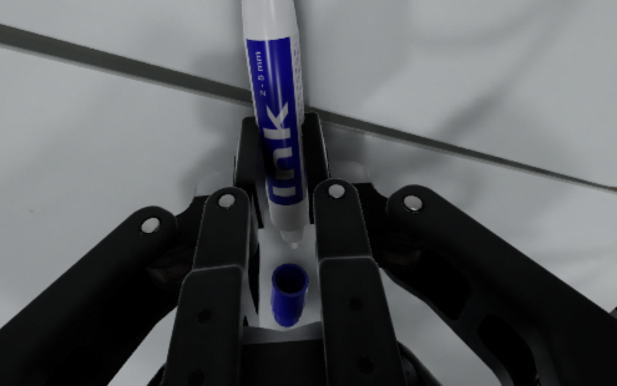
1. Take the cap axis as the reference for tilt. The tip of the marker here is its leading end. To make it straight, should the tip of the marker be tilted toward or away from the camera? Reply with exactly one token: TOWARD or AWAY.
TOWARD
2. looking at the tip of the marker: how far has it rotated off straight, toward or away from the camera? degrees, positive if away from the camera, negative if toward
+3°
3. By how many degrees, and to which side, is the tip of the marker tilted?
9° to the right
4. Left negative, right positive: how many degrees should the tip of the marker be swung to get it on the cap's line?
-9°
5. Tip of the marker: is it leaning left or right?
Right.
